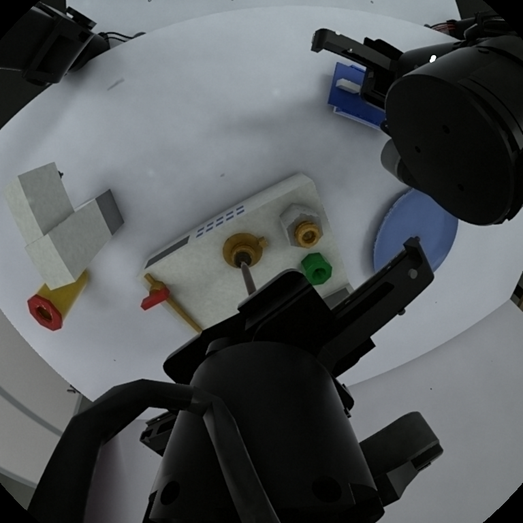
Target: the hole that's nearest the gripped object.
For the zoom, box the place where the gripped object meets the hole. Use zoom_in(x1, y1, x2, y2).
zoom_in(170, 210, 270, 310)
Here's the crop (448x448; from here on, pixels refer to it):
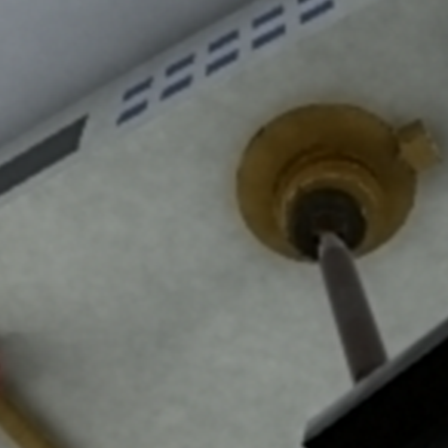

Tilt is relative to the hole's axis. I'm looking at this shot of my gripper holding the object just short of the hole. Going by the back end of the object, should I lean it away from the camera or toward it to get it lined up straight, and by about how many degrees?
Away from the camera, 5°

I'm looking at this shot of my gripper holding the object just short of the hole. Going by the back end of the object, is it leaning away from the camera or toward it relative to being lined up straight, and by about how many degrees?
Toward the camera, 5°

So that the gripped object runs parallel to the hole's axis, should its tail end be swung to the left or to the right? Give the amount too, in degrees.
Left, 5°
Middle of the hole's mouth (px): [327, 232]
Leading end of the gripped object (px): [329, 239]
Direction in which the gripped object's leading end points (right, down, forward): [-0.21, -0.44, 0.88]
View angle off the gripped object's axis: 28°
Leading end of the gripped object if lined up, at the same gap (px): [328, 237]
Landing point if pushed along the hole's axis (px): [328, 233]
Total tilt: 7°
